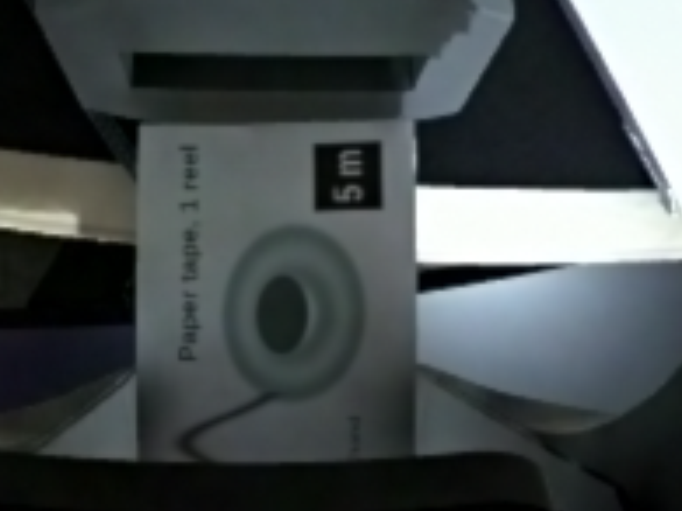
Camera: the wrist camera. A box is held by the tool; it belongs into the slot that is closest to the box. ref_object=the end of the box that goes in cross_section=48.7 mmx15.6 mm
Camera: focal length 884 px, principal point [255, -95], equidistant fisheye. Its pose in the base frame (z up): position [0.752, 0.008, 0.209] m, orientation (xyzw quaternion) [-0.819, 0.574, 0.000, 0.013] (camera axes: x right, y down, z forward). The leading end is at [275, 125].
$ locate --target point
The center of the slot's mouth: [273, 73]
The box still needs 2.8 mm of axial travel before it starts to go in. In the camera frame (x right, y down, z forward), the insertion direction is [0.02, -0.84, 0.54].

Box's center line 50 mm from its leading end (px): [277, 395]
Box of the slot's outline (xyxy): [116, 50, 430, 91]
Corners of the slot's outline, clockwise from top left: [116, 50], [430, 54], [413, 91], [130, 88]
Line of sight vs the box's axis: 84°
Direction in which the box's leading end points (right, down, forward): [0.00, -0.94, 0.34]
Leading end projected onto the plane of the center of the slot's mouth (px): [275, 111]
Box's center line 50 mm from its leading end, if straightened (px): [272, 401]

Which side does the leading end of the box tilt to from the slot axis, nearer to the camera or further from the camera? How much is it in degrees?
Nearer, 13°

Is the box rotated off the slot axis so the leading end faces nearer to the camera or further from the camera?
Nearer

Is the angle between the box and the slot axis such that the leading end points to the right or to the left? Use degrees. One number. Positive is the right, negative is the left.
-1

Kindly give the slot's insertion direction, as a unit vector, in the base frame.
[0.80, 0.28, -0.52]

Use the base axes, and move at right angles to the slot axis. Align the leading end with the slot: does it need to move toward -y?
No

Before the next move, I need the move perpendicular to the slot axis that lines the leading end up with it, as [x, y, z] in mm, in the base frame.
[9.0, 3.9, 16.0]

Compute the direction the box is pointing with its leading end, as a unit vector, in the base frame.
[0.89, 0.33, -0.32]

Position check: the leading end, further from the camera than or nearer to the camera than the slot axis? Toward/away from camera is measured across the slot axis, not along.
Further

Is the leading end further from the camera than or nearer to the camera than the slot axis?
Further
